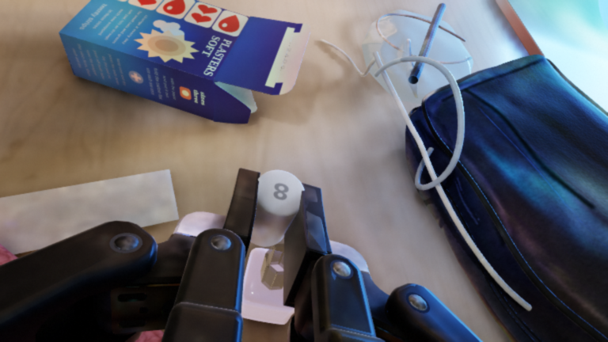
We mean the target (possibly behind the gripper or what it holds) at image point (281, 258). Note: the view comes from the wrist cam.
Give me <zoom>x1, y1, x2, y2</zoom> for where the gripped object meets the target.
<zoom>200, 160, 320, 280</zoom>
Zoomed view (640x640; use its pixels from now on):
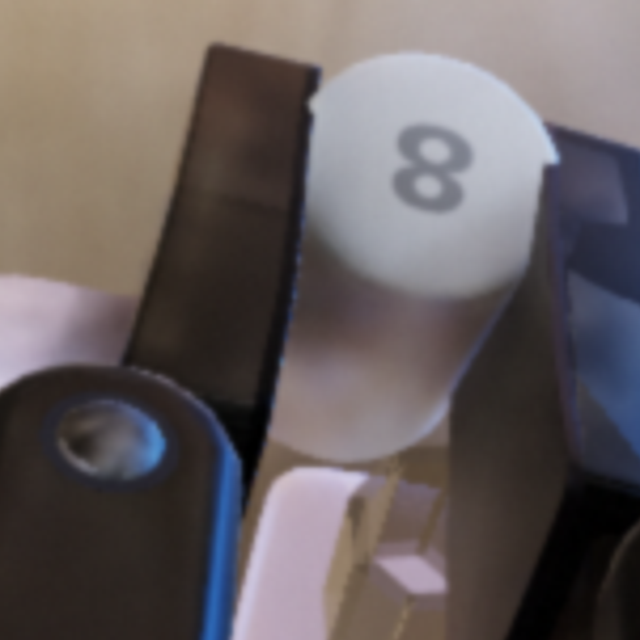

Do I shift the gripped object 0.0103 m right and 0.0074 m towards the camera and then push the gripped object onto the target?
Not yet. Swing the gripped object's top 6° left and 2° towards the camera, pivoting on its lower end. Then make that move, and guide it straight on.

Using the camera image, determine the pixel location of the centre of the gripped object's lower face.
[342, 345]

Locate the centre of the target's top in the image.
[434, 526]

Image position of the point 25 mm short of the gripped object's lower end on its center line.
[421, 187]

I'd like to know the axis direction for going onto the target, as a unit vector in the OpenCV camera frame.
[-0.18, 0.52, 0.84]

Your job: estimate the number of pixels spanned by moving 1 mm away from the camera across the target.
12.9

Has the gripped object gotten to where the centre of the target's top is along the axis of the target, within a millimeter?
no

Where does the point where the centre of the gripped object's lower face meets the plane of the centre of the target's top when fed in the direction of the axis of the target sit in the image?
[330, 399]

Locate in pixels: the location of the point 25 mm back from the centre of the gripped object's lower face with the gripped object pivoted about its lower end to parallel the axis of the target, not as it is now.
[376, 186]
